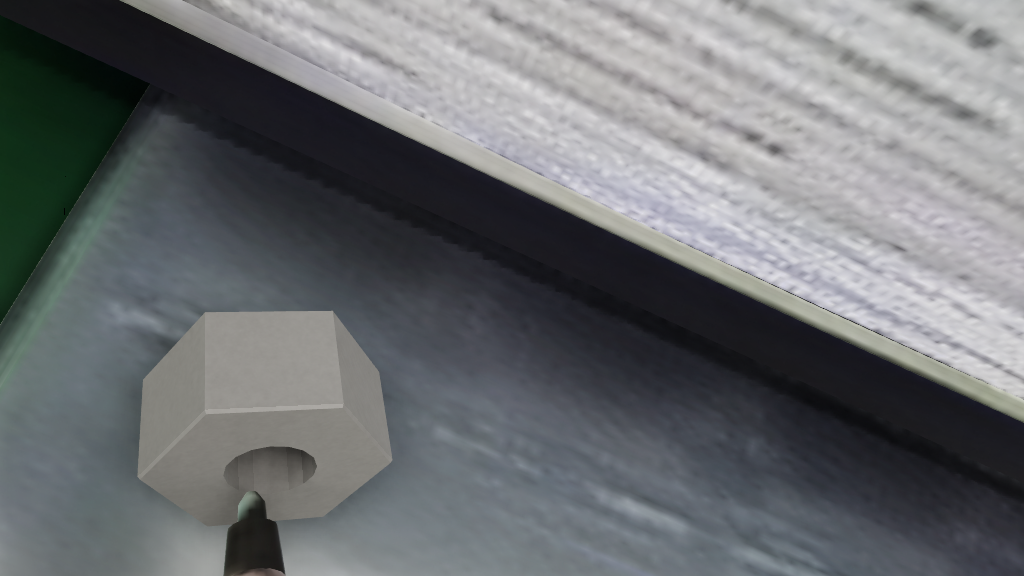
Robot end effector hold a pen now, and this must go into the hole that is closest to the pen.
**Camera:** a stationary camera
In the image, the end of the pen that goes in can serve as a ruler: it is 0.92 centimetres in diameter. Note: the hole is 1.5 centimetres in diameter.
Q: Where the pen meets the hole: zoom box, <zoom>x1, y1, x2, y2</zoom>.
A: <zoom>130, 306, 400, 576</zoom>
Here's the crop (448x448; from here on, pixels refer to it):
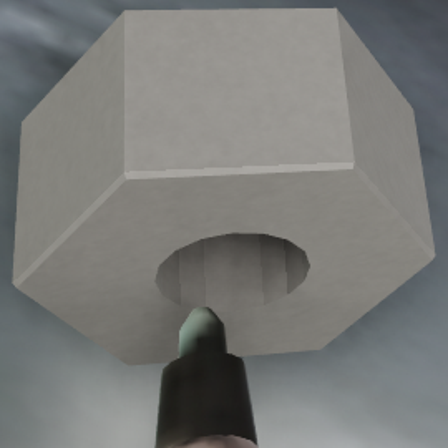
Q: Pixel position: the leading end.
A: (201, 311)
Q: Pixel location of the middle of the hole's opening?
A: (233, 273)
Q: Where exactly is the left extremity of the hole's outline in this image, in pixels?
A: (154, 281)
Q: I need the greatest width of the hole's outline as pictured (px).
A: 154 px
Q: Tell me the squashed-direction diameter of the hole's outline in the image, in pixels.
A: 76 px
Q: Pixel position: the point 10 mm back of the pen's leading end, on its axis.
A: (204, 404)
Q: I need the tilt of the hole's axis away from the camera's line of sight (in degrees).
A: 59°
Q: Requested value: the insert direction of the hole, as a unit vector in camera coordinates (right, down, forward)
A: [-0.22, -0.74, 0.63]
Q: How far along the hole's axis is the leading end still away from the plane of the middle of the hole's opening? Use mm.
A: 3.0 mm
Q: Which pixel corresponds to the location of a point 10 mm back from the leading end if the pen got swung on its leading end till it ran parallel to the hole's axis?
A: (205, 403)
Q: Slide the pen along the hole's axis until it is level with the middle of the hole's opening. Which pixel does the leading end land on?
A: (200, 285)
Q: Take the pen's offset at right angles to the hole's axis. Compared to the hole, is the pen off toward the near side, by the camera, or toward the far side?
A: Toward the far side, 1.7 mm.
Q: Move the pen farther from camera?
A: No
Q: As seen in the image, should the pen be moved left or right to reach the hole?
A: Right
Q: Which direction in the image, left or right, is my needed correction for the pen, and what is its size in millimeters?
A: Right, 3.3 mm
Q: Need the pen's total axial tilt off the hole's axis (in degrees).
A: 1°
